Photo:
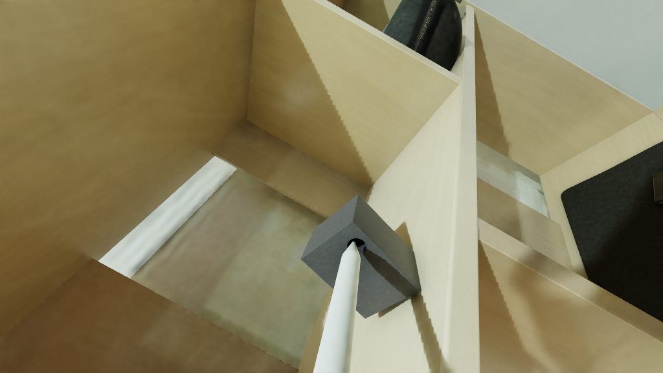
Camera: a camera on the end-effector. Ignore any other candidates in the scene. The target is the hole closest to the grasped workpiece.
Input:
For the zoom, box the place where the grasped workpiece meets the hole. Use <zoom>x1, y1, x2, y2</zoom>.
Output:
<zoom>300, 180, 400, 280</zoom>
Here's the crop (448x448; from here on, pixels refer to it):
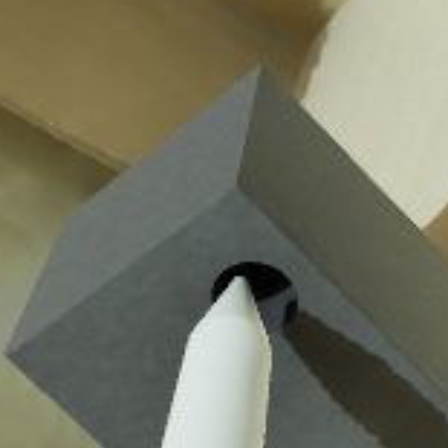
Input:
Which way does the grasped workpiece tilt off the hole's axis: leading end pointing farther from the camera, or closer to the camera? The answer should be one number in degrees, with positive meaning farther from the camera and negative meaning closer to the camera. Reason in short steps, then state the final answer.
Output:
If it were straight, the grasped workpiece would be seen about 36° from end-on
It's seen about 26° from end-on
Its rear end leans 36 - 26 = 10° closer to the camera, so its leading end points farther from the camera
Final answer: 10
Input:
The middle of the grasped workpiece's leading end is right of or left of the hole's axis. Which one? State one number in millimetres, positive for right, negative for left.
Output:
-1.9
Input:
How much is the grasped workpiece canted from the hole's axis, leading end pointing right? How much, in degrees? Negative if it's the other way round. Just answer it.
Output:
0
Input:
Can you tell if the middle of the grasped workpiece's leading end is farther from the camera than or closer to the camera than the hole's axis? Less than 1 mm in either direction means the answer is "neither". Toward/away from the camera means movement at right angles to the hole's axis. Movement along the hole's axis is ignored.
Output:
closer
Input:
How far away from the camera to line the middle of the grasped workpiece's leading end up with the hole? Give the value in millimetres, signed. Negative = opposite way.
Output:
3.0
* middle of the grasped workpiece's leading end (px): (241, 281)
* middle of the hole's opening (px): (254, 298)
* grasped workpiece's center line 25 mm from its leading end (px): (221, 395)
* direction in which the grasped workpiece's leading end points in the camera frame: [0.16, -0.22, 0.96]
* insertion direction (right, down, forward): [0.19, -0.38, 0.90]
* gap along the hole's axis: 1.3 mm
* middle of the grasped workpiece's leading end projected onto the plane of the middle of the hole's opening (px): (242, 275)
